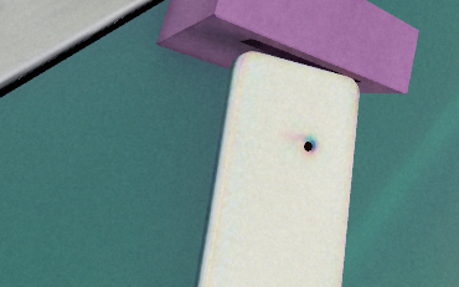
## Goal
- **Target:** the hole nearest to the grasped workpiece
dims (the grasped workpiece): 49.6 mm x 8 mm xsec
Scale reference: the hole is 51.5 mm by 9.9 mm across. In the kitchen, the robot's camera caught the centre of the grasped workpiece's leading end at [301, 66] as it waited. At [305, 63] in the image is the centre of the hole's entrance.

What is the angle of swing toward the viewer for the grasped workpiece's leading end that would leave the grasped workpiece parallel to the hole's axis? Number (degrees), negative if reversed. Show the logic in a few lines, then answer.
If it were straight, the grasped workpiece would be seen about 78° from end-on
It's seen about 76° from end-on
Its back end leans 78 - 76 = 2° toward the viewer, so its leading end points away from the viewer
Answer: +2

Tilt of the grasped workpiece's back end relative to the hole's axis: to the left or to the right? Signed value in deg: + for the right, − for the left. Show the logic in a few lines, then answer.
Leading end at [301, 66]
50 mm back along its center line: [283, 212]
If it were straight, that would be at [268, 208]
The difference has a component of 15.7 px to the right
At about 3.0 px/mm, that's 15.7 / 3.0 = 5.2 mm
Its back end leans asin(5.2 / 50) = 6° that way, so its leading end points to the left
Answer: +6

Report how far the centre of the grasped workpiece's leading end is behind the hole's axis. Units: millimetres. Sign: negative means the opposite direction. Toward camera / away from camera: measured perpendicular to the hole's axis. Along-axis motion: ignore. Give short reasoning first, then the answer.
Leading end at [301, 66], hole at [305, 63]
Gap along the axis ≈ 2.9 mm
Pushed straight in, it lands at [303, 58]
Its miss has a component of 4.7 px toward the viewer
Scale that way ≈ 0.62 px/mm
Offset = 4.7 / 0.62 = 7.6 mm
Answer: -7.6

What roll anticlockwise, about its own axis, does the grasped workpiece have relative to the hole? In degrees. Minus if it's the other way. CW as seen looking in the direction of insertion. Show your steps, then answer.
Across its leading end, its midline runs from [243, 50] to [351, 79]
Matched to the hole, that would run from [244, 49] to [349, 79]
So it's rolled about 4° anticlockwise
Answer: +4

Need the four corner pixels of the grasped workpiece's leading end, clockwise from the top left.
[238, 52], [247, 47], [358, 78], [345, 80]

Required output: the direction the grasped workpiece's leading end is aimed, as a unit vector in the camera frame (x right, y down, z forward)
[0.13, -0.97, 0.18]
